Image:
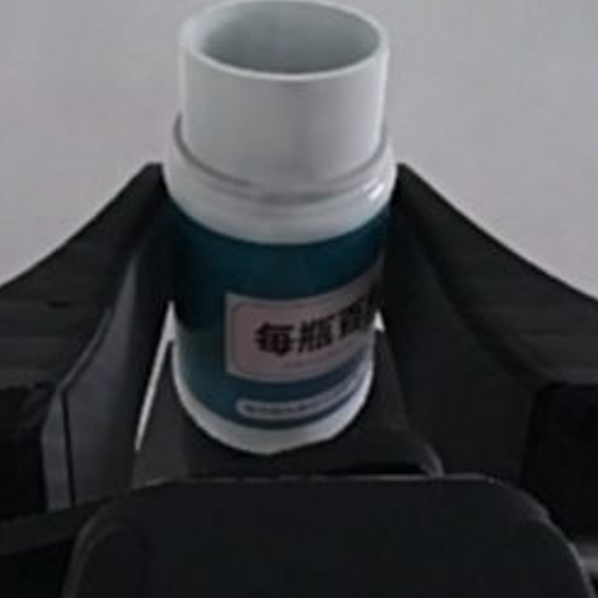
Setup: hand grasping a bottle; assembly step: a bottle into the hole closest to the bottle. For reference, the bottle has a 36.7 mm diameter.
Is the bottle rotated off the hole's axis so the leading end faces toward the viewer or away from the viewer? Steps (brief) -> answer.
Leading end at [272, 364]
50 mm back along its center line: [280, 138]
If it were straight, that would be at [240, 163]
The difference has a component of 21.2 px away from the viewer
At about 4.2 px/mm, that's 21.2 / 4.2 = 5.0 mm
Its rear end leans asin(5.0 / 50) = 6° that way, so its leading end points toward the viewer
Answer: toward

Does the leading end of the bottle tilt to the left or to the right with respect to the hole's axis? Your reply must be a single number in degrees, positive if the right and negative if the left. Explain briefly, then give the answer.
Leading end at [272, 364]
50 mm back along its center line: [280, 138]
If it were straight, that would be at [240, 163]
The difference has a component of 44.2 px to the right
At about 6.49 px/mm, that's 44.2 / 6.49 = 6.8 mm
Its rear end leans asin(6.8 / 50) = 8° that way, so its leading end points to the left
Answer: -8

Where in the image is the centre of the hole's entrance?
[283, 419]

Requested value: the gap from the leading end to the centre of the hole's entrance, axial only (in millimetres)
18.8 mm

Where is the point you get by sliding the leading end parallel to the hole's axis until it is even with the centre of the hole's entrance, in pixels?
[281, 420]

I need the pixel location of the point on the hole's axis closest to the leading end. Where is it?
[274, 363]
